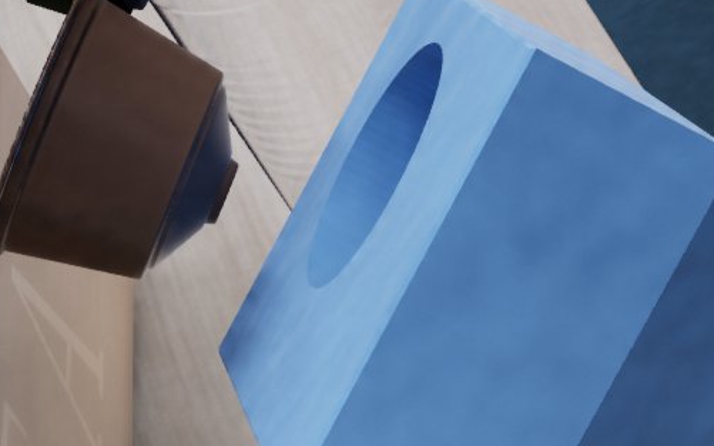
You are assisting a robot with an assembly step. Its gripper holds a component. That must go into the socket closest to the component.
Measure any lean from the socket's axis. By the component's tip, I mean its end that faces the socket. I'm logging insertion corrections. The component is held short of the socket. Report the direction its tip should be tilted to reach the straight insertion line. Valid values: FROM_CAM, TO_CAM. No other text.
FROM_CAM
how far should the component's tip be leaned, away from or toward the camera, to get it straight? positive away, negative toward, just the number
+10°
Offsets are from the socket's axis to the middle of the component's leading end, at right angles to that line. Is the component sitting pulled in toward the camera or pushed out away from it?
Pushed out away from the camera, 26.7 mm.
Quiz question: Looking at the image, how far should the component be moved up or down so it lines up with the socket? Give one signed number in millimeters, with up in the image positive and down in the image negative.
+15.3 mm
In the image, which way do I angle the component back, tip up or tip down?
Tip down
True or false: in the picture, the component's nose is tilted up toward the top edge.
True
